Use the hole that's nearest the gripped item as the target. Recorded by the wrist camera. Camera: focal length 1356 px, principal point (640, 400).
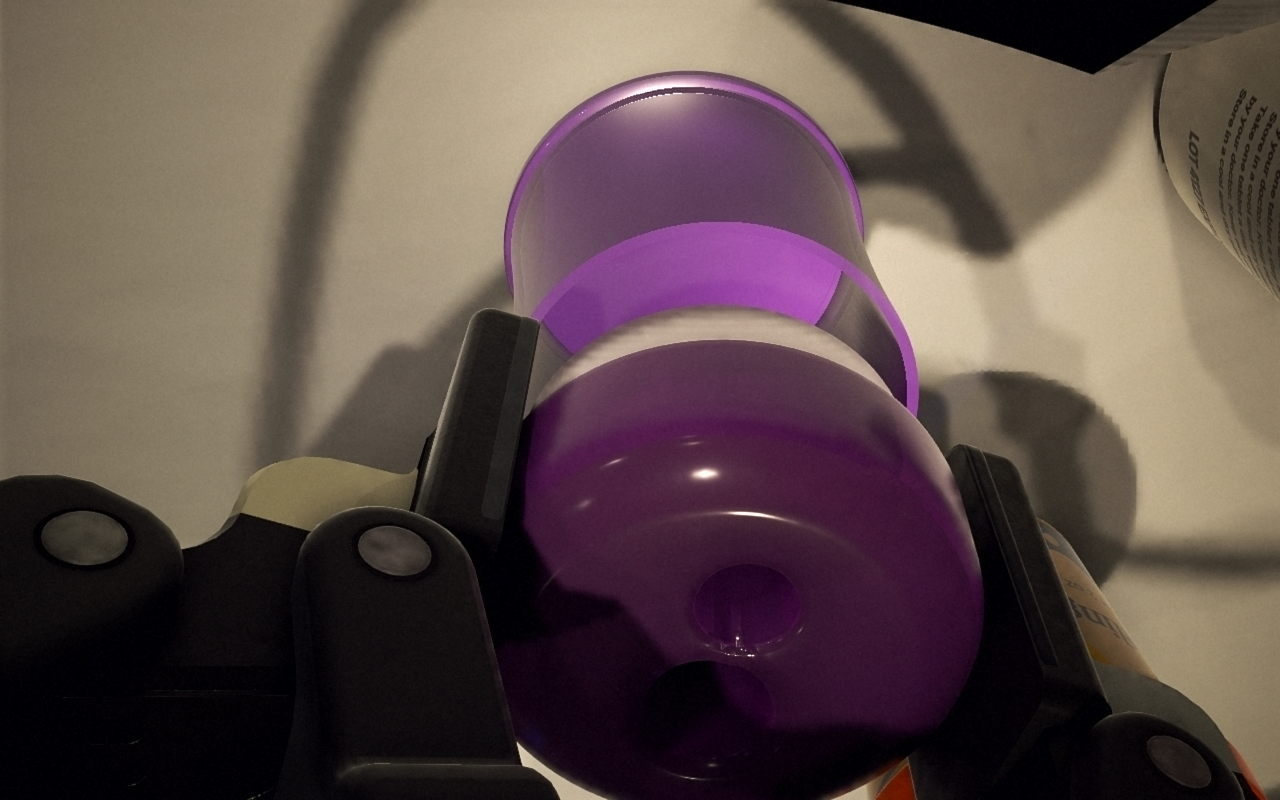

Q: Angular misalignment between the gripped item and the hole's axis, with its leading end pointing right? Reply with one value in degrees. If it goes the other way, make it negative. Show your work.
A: Leading end at (713, 478)
20 mm back along its center line: (719, 607)
If it were straight, that would be at (732, 606)
The difference has a component of 13.4 px left
At about 11.27 px/mm, that's 13.4 / 11.27 = 1.2 mm
Its tail end leans asin(1.2 / 20) = 3° that way, so its leading end points right
So: 3

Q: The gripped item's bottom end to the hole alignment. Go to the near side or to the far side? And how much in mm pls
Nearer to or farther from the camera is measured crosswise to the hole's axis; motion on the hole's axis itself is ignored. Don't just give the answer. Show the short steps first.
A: Leading end at (713, 478), hole at (710, 414)
Gap along the axis ≈ 6.4 mm
Pushed straight in, it lands at (708, 444)
Its miss has a component of 29.2 px to the far side
Scale that way ≈ 8.03 px/mm
Offset = 29.2 / 8.03 = 3.6 mm
So: 3.6 mm to the near side
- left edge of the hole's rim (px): (515, 444)
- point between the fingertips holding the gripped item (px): (715, 453)
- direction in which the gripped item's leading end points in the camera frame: [0.02, -0.52, 0.85]
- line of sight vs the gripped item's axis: 35 degrees
